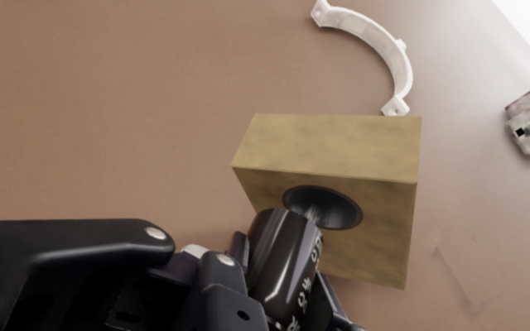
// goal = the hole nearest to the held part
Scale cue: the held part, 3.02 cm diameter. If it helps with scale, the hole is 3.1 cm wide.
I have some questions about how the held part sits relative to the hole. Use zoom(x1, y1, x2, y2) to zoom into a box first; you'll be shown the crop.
zoom(210, 131, 410, 331)
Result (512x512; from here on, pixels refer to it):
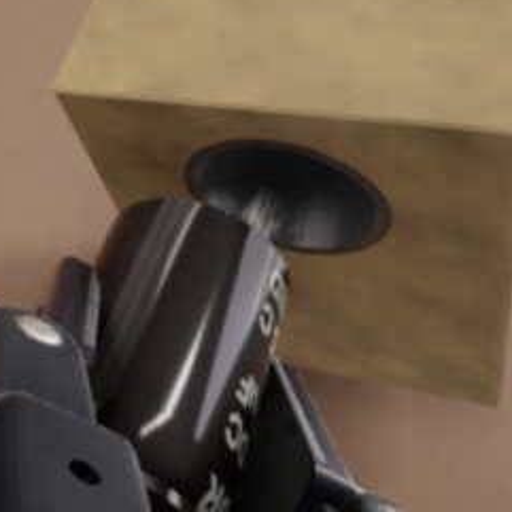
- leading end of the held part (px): [198, 259]
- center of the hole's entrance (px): [284, 201]
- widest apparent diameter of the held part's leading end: 189 px
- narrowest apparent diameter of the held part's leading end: 110 px
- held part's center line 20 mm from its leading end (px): [158, 365]
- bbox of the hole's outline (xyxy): [196, 146, 378, 248]
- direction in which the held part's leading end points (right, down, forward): [0.34, -0.63, 0.70]
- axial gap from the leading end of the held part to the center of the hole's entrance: 15.0 mm
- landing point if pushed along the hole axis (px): [222, 182]

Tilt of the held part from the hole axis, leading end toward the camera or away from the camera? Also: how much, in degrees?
11 deg away

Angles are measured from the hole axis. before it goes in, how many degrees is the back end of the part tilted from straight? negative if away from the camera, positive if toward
+11°
